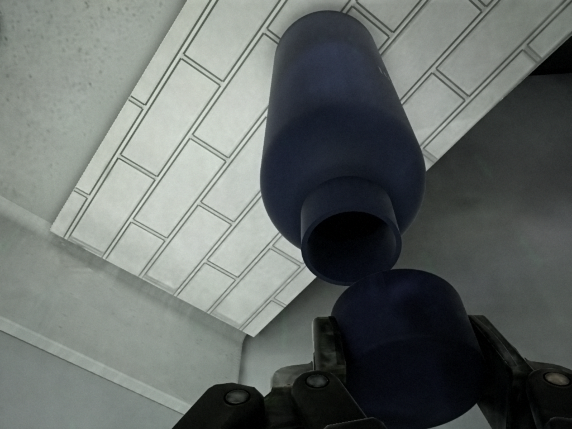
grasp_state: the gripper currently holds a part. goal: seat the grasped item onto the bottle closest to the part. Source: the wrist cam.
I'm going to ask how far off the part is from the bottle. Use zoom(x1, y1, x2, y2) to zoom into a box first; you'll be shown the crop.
zoom(190, 129, 490, 429)
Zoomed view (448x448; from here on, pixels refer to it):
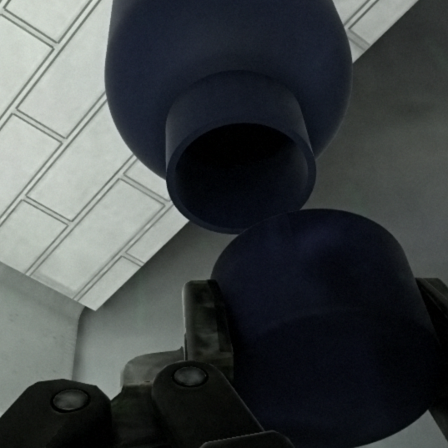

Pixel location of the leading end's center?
(307, 280)

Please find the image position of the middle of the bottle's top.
(240, 178)

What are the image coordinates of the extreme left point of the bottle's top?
(166, 190)

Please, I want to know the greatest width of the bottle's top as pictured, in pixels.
150

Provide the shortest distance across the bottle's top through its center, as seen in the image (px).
117

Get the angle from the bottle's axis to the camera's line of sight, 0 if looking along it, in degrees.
38.2

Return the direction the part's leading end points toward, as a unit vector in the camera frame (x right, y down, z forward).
[0.01, -0.56, 0.83]

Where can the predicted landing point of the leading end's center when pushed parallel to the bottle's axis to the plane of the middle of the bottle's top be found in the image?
(288, 196)

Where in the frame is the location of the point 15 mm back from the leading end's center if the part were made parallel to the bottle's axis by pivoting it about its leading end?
(318, 335)

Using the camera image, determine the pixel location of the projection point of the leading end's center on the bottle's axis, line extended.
(252, 262)

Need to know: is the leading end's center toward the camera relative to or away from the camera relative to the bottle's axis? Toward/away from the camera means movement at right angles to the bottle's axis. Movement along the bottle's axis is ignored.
away

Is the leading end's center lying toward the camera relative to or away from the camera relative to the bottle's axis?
away

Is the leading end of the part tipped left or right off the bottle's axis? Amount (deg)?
0.7° left

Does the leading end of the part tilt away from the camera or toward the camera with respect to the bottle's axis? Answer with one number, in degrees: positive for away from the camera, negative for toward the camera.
-0.5

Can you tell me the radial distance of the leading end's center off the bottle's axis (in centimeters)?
1.34
